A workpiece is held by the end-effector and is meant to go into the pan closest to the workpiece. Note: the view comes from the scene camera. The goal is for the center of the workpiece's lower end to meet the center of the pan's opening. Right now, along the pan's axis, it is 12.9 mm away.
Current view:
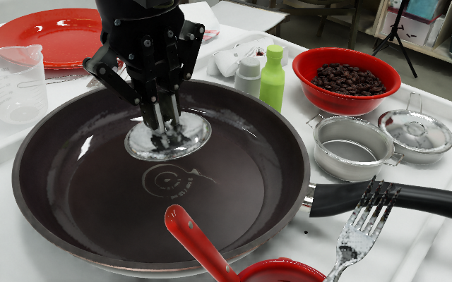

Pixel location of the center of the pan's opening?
[168, 147]

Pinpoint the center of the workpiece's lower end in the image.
[168, 135]

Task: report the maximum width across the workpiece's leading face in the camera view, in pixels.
88

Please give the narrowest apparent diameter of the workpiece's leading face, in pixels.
47

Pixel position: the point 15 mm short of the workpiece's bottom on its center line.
[166, 124]

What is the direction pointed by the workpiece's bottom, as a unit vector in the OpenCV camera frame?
[0.09, 0.82, 0.56]

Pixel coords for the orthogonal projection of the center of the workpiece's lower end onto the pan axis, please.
[168, 138]

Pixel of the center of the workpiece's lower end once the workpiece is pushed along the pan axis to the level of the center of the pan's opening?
[168, 145]

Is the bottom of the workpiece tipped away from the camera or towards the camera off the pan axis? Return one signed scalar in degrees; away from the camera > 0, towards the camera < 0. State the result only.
-5

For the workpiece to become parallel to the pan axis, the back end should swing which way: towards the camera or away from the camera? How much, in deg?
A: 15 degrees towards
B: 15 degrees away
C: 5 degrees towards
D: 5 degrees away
C

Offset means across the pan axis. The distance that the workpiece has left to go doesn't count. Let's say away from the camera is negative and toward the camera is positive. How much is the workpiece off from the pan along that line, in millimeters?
-4.6 mm

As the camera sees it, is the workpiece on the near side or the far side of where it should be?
the far side

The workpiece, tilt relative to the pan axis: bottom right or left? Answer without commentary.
Right

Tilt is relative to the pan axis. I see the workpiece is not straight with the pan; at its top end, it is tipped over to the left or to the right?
It is tipped to the left.
